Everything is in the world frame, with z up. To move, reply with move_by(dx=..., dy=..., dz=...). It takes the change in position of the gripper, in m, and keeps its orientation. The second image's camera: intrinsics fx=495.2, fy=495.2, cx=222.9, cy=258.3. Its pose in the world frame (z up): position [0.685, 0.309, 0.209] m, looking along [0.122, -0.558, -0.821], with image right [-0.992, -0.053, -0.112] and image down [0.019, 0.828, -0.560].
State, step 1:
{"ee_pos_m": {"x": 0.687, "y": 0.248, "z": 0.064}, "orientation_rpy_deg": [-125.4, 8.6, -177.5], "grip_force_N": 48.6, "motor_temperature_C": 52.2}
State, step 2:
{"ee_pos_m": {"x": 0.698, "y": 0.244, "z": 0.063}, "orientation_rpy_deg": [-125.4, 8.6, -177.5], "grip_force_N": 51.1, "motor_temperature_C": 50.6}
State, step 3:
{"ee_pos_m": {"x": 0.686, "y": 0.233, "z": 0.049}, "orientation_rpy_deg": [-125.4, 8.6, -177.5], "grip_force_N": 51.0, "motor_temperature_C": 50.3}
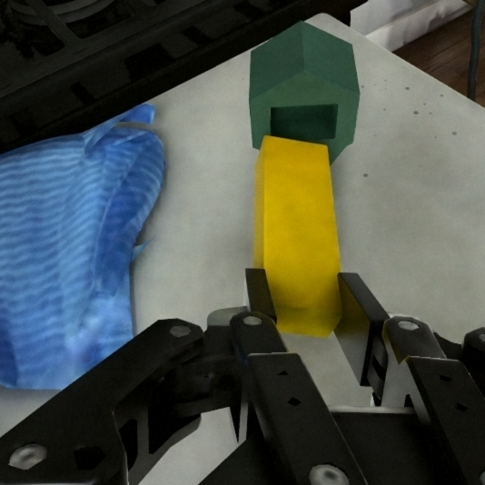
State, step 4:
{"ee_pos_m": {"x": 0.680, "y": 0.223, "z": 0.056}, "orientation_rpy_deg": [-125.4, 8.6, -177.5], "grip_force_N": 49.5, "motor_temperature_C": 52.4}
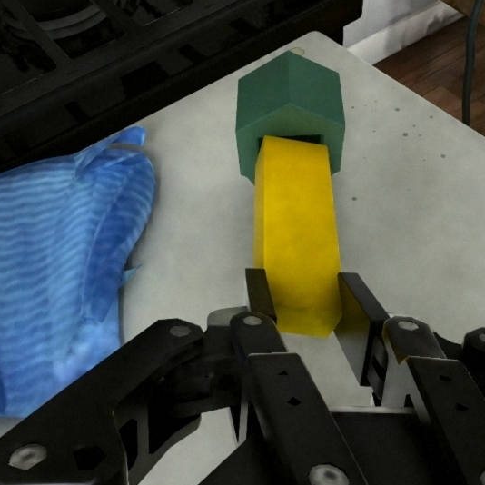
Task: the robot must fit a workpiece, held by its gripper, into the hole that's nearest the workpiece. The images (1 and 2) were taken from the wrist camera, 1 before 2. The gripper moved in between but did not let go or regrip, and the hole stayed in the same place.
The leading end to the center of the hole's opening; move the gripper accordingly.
move_by(dx=0.000, dy=-0.002, dz=0.000)
